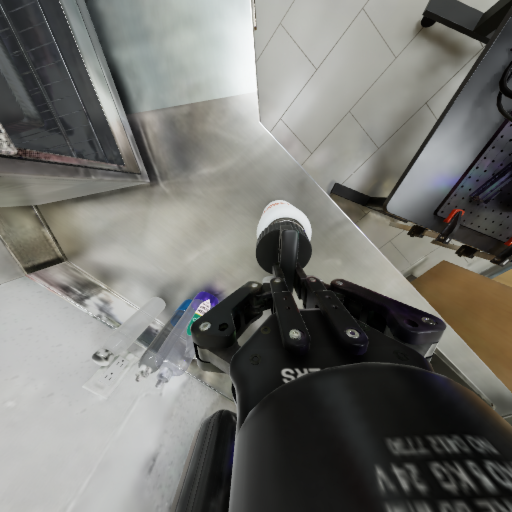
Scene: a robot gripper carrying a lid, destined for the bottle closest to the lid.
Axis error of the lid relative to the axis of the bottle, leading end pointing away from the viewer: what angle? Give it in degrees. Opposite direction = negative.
-10
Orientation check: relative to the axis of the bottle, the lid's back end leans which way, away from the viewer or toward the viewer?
Away
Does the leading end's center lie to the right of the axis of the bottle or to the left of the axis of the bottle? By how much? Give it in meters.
Left, 0.006 m
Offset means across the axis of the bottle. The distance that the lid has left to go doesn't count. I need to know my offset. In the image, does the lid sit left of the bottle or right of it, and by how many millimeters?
Left of it, 6 mm
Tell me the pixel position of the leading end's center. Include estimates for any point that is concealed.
[281, 246]
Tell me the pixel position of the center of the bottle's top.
[285, 241]
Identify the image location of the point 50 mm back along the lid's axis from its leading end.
[286, 268]
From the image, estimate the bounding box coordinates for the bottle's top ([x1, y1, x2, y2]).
[264, 220, 306, 259]
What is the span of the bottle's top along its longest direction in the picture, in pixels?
42 px
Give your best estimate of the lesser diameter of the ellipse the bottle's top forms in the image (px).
39 px
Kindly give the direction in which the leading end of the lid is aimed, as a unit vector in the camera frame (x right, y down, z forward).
[0.05, -0.53, 0.85]
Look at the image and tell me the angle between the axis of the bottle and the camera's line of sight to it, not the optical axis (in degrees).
17°
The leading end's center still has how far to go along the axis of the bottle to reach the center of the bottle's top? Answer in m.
Unclear at this size: probably 0.015 to 0.040 m. A closer look would help.
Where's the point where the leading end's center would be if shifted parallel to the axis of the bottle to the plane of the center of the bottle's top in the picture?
[281, 241]
